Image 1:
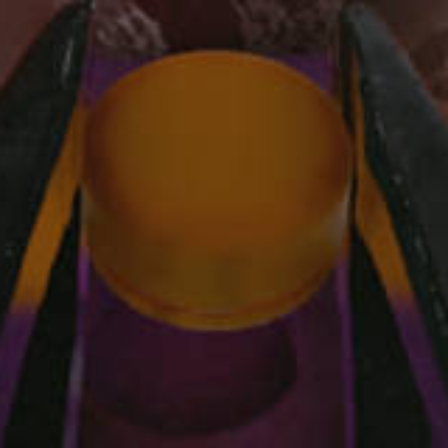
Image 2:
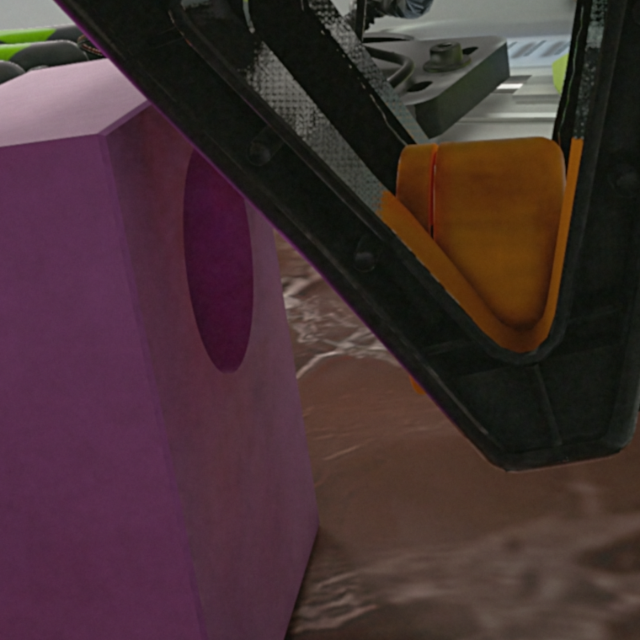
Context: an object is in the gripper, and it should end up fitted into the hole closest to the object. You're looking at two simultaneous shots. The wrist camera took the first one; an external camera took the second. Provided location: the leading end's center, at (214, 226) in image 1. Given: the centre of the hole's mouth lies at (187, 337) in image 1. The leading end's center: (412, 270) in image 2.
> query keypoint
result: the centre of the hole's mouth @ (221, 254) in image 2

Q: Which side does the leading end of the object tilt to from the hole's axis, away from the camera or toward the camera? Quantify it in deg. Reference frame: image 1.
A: toward, 1°
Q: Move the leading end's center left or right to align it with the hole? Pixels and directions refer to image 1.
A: left
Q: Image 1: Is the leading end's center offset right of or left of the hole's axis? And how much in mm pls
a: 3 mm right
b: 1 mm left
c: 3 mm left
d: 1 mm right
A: a
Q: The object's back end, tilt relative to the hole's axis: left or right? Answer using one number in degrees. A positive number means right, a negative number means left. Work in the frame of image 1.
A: 0
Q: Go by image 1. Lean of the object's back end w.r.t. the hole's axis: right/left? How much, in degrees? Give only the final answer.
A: 0°
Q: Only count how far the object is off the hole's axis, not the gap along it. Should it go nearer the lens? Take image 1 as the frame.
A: Yes
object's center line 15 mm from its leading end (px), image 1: (216, 149)
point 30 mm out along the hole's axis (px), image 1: (185, 224)
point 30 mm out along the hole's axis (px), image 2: (455, 232)
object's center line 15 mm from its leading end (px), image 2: (541, 263)
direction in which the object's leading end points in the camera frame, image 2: [-0.94, 0.04, 0.34]
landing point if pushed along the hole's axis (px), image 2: (219, 286)
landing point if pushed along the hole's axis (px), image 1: (212, 317)
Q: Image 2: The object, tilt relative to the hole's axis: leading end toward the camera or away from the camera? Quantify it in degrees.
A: 0°
